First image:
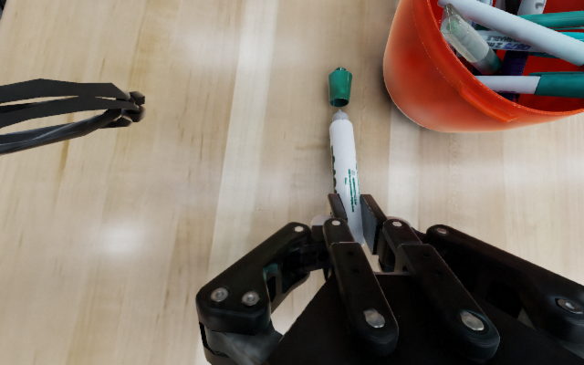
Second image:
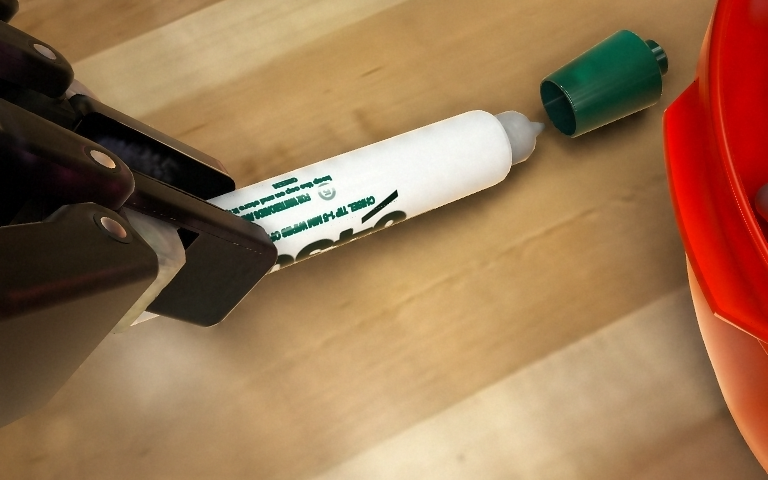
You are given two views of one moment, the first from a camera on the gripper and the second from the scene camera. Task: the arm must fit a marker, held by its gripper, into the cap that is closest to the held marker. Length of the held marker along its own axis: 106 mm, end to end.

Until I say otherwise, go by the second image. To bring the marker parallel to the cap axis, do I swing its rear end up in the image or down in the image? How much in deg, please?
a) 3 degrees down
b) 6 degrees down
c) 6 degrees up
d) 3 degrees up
b
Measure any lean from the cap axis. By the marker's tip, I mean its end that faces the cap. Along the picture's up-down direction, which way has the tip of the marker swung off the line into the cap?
Downward
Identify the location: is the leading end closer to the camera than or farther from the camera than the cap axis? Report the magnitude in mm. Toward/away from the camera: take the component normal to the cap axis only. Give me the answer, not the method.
farther, 1.4 mm
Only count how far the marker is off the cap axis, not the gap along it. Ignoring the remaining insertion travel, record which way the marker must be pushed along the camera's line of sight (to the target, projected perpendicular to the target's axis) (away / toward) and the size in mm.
Toward, 1.4 mm
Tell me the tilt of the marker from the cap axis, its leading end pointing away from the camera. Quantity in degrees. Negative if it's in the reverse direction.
13
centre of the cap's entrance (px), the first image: [339, 102]
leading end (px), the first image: [339, 109]
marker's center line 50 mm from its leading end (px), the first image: [344, 166]
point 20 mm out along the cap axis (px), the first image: [338, 127]
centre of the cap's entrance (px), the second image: [558, 108]
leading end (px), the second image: [543, 125]
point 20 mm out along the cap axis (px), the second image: [484, 146]
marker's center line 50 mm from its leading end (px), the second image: [355, 194]
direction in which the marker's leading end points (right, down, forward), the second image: [0.86, -0.34, 0.39]
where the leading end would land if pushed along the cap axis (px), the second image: [559, 117]
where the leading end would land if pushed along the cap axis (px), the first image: [339, 104]
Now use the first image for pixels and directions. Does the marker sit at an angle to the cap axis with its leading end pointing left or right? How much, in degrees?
left, 5 degrees
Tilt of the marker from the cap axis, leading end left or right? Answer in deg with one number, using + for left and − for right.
5
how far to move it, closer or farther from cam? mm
closer, 2.4 mm
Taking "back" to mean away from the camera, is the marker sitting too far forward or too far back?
too far back
